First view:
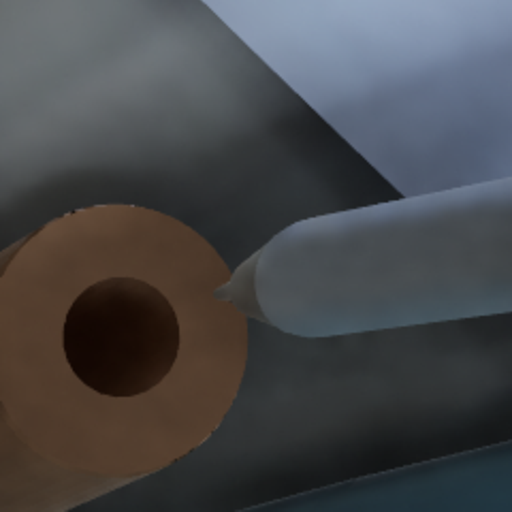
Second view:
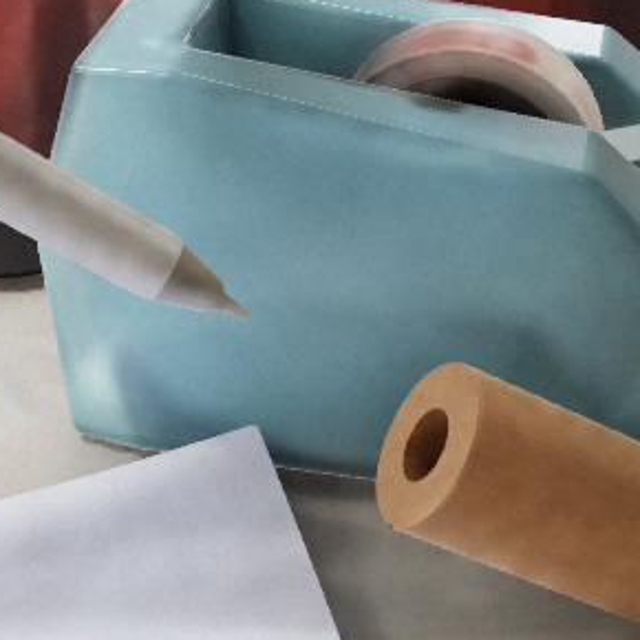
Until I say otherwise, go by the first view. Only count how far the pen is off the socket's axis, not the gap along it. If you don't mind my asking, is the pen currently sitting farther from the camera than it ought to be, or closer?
closer
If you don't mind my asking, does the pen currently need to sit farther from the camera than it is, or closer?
farther
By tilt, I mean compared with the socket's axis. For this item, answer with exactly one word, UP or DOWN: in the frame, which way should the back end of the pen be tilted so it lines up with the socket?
UP
